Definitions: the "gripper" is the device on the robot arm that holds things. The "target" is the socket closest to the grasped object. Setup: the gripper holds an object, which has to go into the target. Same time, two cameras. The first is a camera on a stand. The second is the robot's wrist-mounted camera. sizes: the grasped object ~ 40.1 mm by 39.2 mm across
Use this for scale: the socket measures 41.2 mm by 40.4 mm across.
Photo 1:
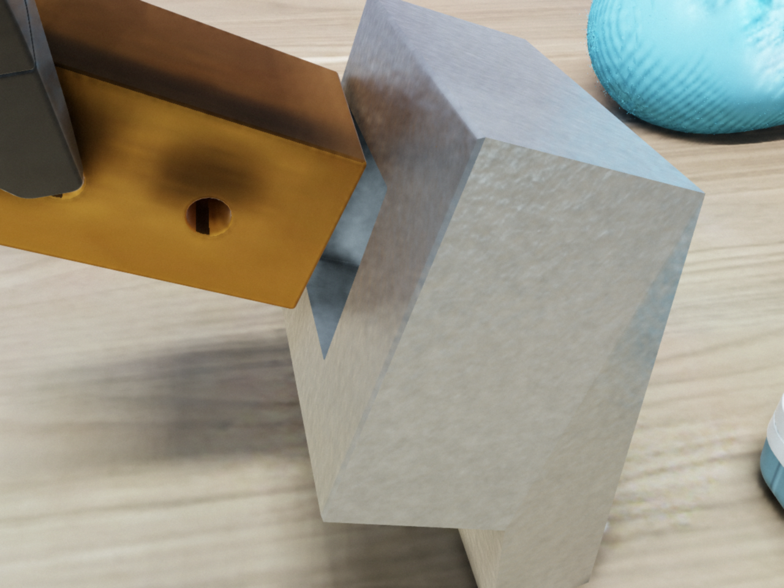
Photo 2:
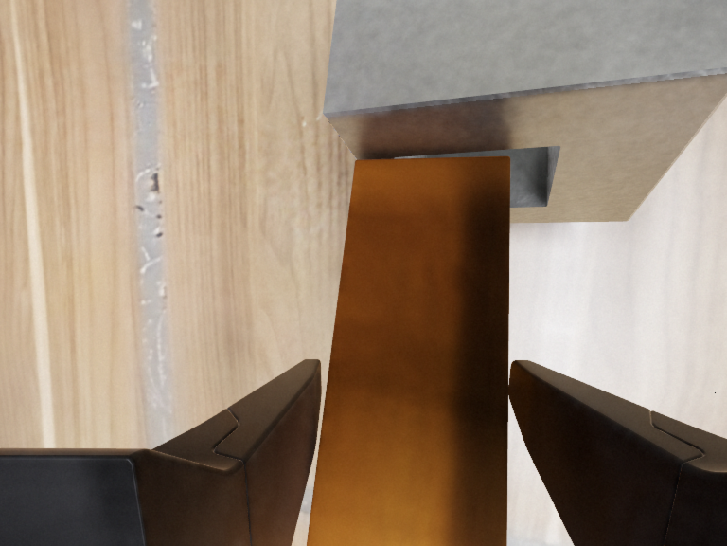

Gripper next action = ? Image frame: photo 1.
Swing the object's back end 4° toward the bottom of the picture and 3° to the far side, pivoting on its leading end. Turn it 6° counterclockwise, as seen from its back end. Shift the object 7.5 mm toward the bottom of the picture and 10.4 mm to the near side. Then guide it straight in.

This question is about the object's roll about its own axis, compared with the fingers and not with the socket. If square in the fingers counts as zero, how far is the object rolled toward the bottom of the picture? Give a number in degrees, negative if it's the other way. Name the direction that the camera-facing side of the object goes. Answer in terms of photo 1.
-12
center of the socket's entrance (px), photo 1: (336, 227)
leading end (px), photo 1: (317, 188)
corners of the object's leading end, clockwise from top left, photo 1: (339, 71), (368, 163), (294, 311), (279, 207)
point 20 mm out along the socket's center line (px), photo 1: (243, 209)
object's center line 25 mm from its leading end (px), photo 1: (207, 156)
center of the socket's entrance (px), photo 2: (477, 184)
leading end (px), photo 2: (433, 192)
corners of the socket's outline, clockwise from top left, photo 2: (393, 157), (560, 145), (547, 206), (422, 210)
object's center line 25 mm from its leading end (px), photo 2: (428, 271)
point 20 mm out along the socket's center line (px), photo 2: (474, 249)
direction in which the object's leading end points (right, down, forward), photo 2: [0.11, -0.95, 0.28]
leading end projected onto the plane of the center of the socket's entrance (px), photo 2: (434, 183)
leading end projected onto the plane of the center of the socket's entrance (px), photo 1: (329, 191)

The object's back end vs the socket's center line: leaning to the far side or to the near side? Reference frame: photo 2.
near side

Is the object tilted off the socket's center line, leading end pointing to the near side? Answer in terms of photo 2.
no
